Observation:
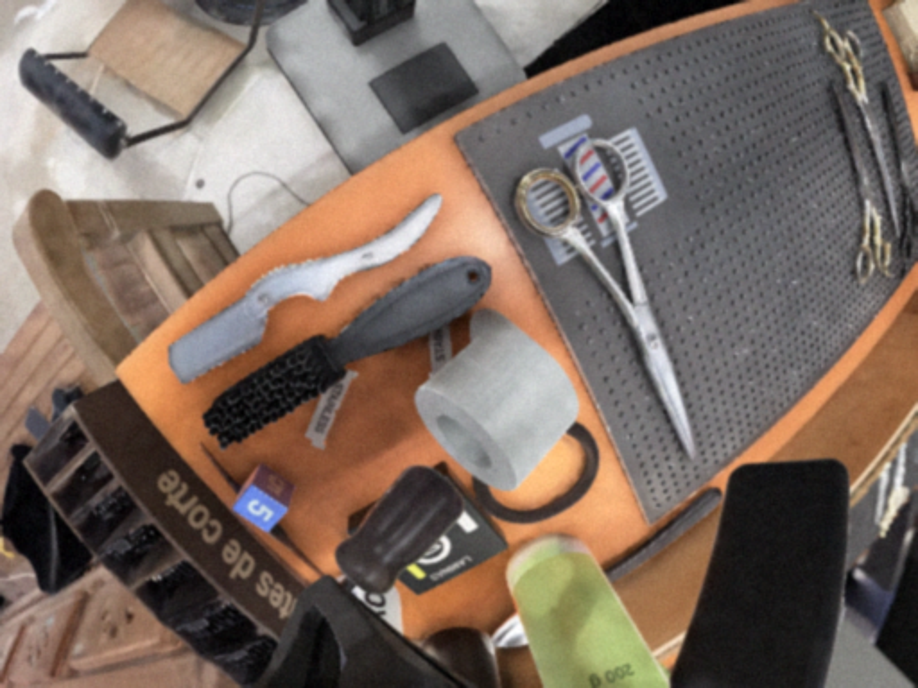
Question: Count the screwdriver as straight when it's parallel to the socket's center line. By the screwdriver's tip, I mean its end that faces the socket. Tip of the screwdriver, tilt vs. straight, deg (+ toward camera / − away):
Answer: 3°
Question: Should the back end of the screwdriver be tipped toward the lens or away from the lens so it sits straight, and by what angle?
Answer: Toward the lens, 3°
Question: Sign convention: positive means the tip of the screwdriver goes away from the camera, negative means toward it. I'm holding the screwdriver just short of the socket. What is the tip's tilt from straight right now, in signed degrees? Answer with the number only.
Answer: -3
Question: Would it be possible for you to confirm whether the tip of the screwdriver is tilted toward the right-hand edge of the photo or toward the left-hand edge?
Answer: It is tilted toward the left-hand edge.
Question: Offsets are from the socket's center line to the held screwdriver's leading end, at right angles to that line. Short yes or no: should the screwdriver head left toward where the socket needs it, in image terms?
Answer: Yes
